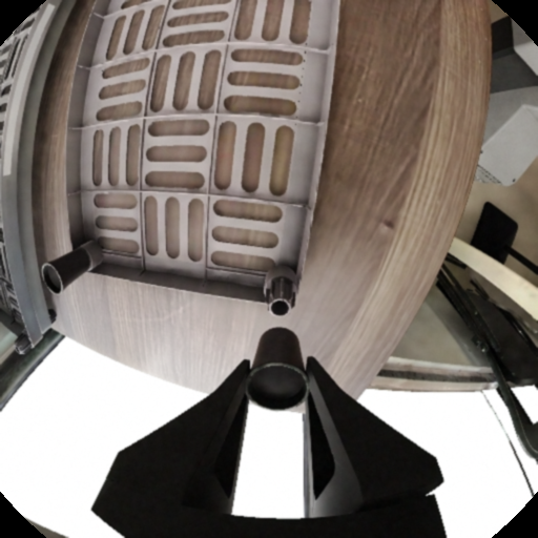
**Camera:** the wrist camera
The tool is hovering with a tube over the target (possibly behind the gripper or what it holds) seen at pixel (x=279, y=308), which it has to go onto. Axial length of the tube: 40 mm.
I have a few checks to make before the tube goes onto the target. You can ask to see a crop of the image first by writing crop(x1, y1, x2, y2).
crop(180, 260, 350, 430)
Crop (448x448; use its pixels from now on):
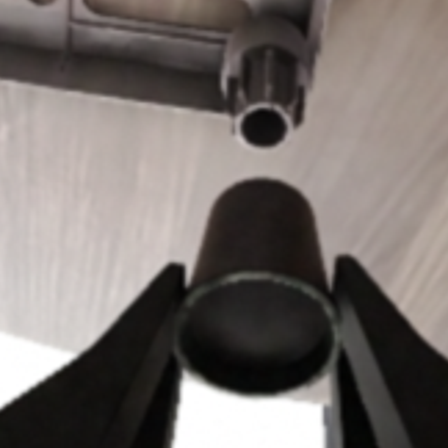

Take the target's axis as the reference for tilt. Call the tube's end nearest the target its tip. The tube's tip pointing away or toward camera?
away

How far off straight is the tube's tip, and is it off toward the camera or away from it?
13°, away from the camera

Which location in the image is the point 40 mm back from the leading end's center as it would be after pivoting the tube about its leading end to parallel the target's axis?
x=255, y=376

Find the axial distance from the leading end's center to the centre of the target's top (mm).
24.9 mm

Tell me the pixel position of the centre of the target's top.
x=263, y=127

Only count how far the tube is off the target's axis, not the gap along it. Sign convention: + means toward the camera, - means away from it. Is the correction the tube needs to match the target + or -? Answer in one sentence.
The correction is +.

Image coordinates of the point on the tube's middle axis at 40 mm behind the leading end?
x=256, y=341

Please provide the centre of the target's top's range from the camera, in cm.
15.2 cm

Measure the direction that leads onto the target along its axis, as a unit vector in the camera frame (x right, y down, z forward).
[0.06, -0.41, 0.91]

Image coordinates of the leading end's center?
x=261, y=222

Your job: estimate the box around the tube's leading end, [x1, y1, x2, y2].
[209, 174, 314, 265]

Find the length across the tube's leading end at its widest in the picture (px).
106 px

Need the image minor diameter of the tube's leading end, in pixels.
90 px

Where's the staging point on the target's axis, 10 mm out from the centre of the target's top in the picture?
x=262, y=152

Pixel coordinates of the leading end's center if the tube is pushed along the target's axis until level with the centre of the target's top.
x=264, y=154

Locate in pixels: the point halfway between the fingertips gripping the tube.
x=258, y=285
